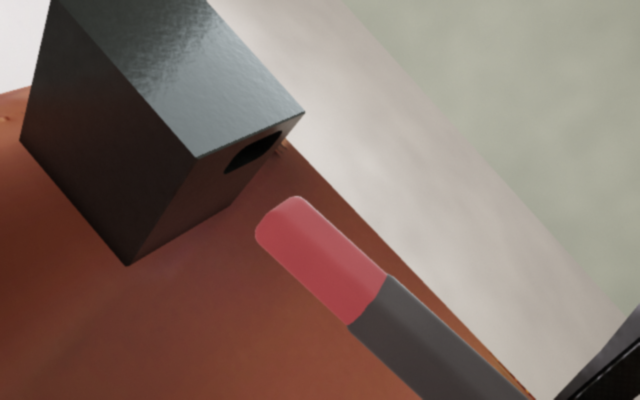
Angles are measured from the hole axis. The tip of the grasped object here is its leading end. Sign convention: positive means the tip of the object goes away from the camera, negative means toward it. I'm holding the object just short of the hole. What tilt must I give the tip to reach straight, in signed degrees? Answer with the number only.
-2
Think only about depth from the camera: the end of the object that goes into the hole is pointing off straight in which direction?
Away from the camera
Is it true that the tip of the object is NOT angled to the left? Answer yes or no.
no
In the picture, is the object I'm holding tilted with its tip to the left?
Yes
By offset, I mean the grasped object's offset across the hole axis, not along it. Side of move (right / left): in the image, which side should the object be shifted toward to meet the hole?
Right
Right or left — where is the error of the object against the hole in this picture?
Left
